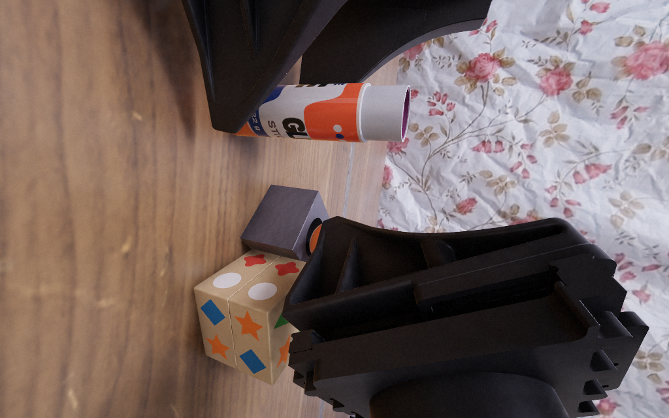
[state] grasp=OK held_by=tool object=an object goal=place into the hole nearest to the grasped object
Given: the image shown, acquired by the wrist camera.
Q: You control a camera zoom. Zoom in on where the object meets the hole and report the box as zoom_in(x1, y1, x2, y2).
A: zoom_in(280, 170, 380, 270)
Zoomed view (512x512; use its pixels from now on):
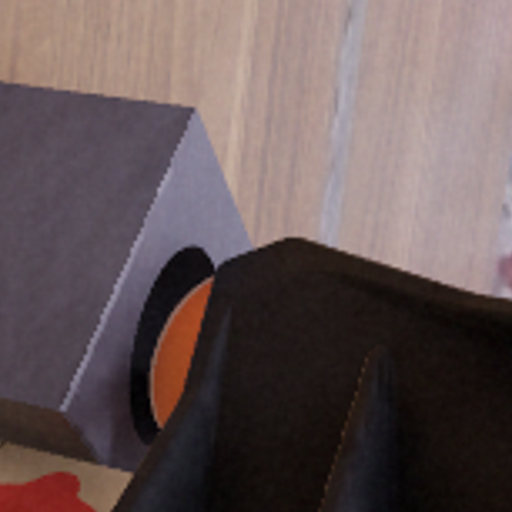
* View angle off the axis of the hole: 66.7 degrees
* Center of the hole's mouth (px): [177, 347]
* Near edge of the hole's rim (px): [134, 337]
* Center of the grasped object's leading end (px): [230, 364]
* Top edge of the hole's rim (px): [199, 246]
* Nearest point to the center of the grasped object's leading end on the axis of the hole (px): [231, 358]

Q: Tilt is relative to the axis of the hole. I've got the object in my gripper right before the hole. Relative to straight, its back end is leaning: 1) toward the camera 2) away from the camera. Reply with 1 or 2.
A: 1

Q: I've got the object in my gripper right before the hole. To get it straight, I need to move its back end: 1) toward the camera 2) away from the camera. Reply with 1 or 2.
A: 2
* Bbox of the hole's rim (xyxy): [129, 246, 219, 449]
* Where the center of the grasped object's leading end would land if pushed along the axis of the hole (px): [176, 353]
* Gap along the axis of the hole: 8.3 mm
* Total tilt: 28.7 degrees
